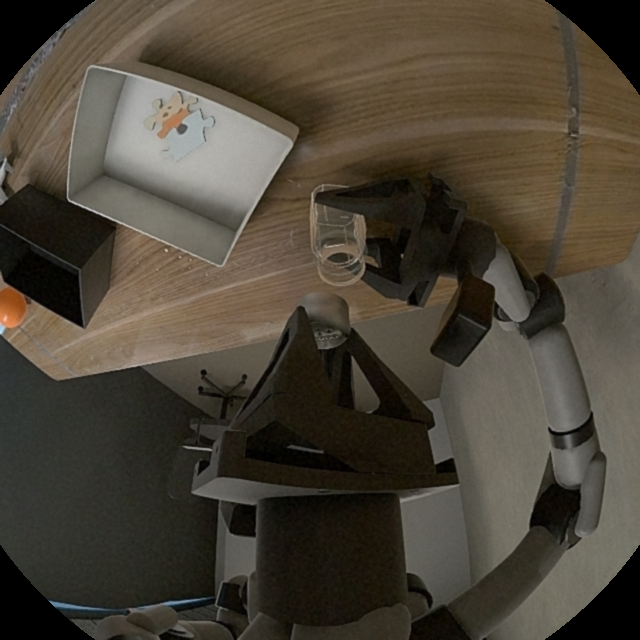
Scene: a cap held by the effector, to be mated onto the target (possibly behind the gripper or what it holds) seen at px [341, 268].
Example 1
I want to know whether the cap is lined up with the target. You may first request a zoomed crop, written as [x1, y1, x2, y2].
[240, 210, 390, 360]
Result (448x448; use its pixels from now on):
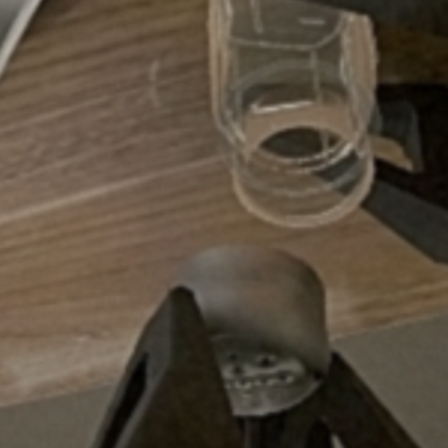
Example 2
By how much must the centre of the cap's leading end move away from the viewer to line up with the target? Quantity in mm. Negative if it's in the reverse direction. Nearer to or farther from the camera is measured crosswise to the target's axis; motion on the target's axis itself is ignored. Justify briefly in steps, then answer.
Leading end at [246, 298], target at [303, 175]
Gap along the axis ≈ 18.0 mm
Pushed straight on, it lands at [245, 240]
Its miss has a component of 61.7 px away from the viewer
Scale that way ≈ 3.47 px/mm
Offset = 61.7 / 3.47 = 17.8 mm
Final answer: -17.8
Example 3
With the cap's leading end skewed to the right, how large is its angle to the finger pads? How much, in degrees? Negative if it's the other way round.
0
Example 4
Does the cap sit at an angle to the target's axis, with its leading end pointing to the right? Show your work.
Leading end at [246, 298]
20 mm back along its center line: [243, 376]
If it were straight, that would be at [248, 373]
The difference has a component of 5.4 px to the left
At about 5.13 px/mm, that's 5.4 / 5.13 = 1.1 mm
Its rear end leans asin(1.1 / 20) = 3° that way, so its leading end points to the right
Final answer: yes
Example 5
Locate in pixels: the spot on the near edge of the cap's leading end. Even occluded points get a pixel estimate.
[240, 243]
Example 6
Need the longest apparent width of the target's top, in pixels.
141
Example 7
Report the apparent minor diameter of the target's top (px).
110
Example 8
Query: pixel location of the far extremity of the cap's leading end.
[251, 346]
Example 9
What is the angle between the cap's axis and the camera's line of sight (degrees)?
50
